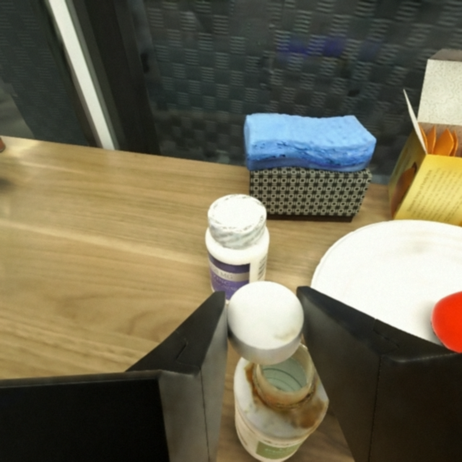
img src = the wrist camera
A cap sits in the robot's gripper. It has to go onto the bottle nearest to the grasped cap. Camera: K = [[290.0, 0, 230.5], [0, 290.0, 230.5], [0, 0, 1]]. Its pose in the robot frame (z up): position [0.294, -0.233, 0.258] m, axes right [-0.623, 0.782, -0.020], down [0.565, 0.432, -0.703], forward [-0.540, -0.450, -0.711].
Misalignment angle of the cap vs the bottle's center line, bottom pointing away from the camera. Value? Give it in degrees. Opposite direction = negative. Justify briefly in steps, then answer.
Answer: Bottom at [263, 327]
10 mm back along its center line: [264, 312]
If it were straight, that would be at [265, 314]
The difference has a component of 1.4 px further from the camera
At about 2.63 px/mm, that's 1.4 / 2.63 = 0.5 mm
Its tail end leans asin(0.5 / 10) = 3° that way, so its bottom points nearer to the camera
Answer: -3
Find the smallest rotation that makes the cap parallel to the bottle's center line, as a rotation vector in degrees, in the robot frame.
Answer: [-3, 2, 0]
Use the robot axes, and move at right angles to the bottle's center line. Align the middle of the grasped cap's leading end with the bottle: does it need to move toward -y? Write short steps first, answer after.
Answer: Move to the right ≈ 11.1 mm, along [-0.36, 0.93, 0.00]
Move further from the camera ≈ -3.3 mm, along [-0.93, -0.36, 0.00]
y: 11.1 × 0.93 + -3.3 × -0.36 = 11.5 mm
Answer: No
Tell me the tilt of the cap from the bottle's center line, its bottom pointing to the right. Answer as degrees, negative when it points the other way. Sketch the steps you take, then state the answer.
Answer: Bottom at [263, 327]
10 mm back along its center line: [264, 312]
If it were straight, that would be at [265, 314]
The difference has a component of 1.3 px to the left
At about 2.96 px/mm, that's 1.3 / 2.96 = 0.4 mm
Its tail end leans asin(0.4 / 10) = 2° that way, so its bottom points to the right
Answer: 2
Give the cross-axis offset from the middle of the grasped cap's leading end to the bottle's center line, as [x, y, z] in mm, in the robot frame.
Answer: [-0.9, 11.5, 0.0]
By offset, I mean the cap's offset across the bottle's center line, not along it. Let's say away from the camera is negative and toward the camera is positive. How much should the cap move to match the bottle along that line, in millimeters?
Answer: +3.3 mm
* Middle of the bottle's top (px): [286, 364]
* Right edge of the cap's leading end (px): [301, 337]
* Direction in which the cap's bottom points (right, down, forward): [0.05, 0.75, 0.67]
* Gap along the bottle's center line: 18.1 mm
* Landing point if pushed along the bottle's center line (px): [261, 348]
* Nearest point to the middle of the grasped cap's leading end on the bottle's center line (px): [292, 345]
